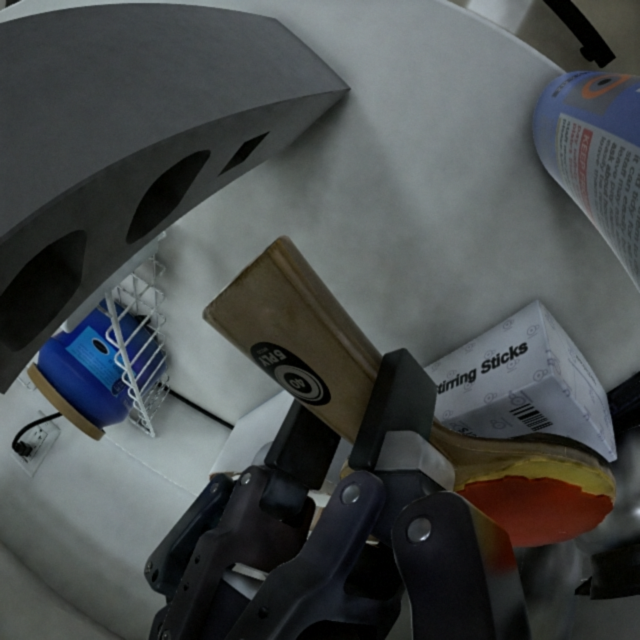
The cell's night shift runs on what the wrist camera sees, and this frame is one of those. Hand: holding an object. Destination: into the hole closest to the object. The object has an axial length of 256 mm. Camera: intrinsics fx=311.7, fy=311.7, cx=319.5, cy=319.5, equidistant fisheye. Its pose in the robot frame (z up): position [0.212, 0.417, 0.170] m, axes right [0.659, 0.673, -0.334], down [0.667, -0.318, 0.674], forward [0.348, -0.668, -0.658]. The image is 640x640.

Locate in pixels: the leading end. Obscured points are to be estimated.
[237, 273]

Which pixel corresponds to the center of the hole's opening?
[165, 198]

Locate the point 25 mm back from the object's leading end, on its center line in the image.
[298, 338]

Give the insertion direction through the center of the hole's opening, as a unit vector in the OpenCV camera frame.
[-0.66, -0.67, -0.35]

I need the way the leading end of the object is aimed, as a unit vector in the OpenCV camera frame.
[-0.64, -0.71, -0.31]

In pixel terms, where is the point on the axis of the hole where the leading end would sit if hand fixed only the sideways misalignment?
[239, 272]

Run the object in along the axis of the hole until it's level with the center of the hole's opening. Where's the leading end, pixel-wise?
[164, 200]

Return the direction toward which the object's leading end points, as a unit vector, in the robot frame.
[-1.00, 0.00, -0.06]

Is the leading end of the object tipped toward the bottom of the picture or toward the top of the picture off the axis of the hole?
Up

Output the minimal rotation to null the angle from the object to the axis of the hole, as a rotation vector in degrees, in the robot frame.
[0, 3, 0]

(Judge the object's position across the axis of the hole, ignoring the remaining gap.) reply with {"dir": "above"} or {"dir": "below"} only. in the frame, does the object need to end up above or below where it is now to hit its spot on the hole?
{"dir": "above"}

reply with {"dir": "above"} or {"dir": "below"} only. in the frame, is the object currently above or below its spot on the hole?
{"dir": "below"}

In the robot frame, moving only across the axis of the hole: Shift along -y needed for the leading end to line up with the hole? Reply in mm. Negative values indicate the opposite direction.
-1

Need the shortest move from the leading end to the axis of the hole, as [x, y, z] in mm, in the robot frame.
[0.0, 0.8, -0.2]

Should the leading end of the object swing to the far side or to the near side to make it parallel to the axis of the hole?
Near side

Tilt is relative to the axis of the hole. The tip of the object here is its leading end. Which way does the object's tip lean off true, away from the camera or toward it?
Away
